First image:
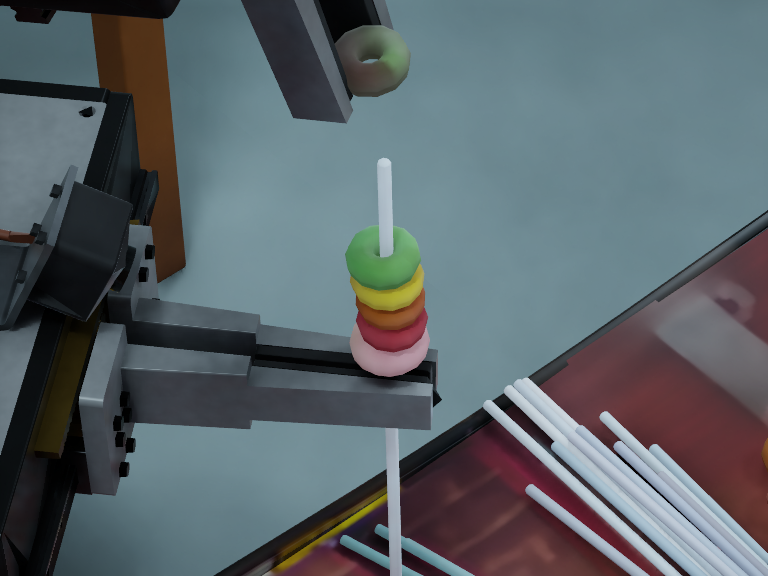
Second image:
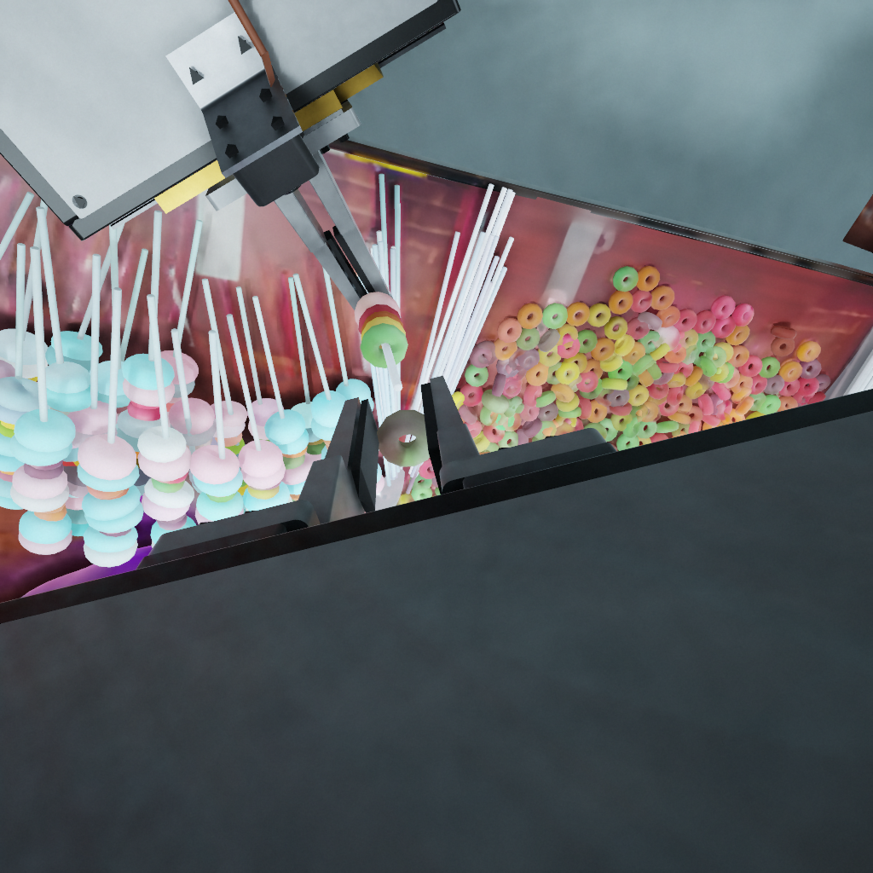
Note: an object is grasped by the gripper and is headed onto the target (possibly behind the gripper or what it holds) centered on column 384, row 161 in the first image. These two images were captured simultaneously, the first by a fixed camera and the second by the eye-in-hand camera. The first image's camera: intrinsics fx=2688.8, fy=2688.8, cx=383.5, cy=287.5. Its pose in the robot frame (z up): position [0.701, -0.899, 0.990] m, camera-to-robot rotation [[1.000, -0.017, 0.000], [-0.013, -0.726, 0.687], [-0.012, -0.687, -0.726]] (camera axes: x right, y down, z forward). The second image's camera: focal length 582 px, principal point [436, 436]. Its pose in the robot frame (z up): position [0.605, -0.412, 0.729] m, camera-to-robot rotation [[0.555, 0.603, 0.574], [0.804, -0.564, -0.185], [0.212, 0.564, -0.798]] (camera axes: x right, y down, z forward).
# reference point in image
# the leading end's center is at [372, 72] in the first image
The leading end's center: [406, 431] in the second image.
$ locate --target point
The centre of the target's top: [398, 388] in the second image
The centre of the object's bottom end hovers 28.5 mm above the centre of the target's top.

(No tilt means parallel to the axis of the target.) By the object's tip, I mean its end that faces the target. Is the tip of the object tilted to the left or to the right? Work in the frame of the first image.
The tip is tilted to the right.
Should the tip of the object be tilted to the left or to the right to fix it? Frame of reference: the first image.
The tip should be tilted to the left.
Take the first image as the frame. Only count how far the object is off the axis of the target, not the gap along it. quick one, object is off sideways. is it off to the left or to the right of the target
to the left
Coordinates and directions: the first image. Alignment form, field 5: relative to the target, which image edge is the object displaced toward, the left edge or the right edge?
Left edge
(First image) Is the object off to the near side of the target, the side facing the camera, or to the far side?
near
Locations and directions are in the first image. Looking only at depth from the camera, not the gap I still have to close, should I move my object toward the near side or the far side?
Toward the far side.
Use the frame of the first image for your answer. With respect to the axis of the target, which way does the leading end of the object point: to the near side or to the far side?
Far side
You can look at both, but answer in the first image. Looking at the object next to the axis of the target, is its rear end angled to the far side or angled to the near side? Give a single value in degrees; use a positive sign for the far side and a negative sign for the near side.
-4.2
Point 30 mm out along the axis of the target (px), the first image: [382, 65]
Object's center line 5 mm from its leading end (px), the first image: [369, 57]
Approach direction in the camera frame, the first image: [0.01, 0.69, 0.73]
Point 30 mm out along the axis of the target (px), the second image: [414, 437]
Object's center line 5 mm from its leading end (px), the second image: [407, 440]
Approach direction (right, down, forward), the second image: [-0.21, -0.56, 0.80]
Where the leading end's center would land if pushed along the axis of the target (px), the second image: [392, 384]
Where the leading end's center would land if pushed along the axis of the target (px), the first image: [373, 164]
